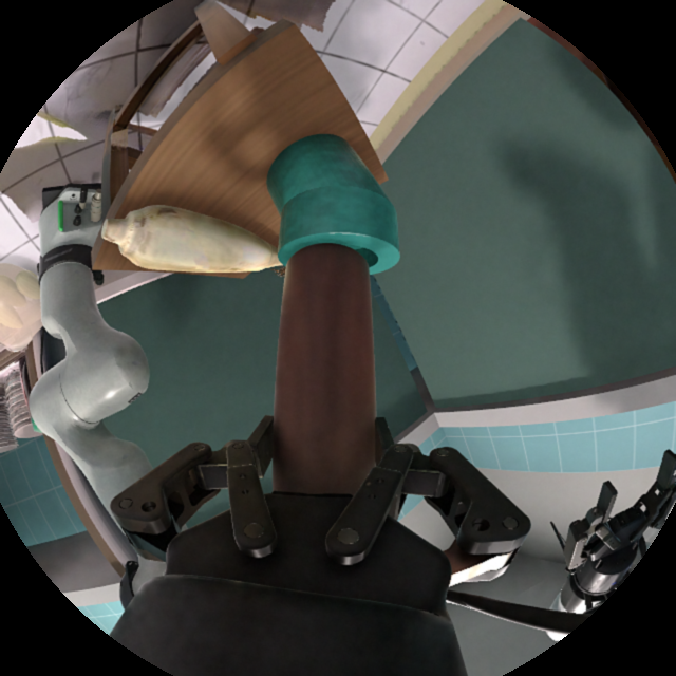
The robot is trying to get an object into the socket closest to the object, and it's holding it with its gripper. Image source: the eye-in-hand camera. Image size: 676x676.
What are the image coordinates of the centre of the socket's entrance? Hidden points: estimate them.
x=338, y=260
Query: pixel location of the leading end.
x=327, y=268
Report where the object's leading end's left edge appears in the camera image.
x=288, y=268
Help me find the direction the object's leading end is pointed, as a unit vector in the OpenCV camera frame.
[0.00, -0.94, 0.35]
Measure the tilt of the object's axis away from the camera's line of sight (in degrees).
54 degrees
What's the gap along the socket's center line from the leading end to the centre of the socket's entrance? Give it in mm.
10.3 mm
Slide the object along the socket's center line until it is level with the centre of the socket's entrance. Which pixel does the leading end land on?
x=327, y=256
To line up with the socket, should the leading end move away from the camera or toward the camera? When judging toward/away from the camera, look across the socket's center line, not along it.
Away
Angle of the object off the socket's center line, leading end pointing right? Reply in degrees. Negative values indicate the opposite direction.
0
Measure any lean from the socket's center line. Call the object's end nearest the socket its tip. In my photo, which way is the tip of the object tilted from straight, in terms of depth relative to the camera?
Away from the camera
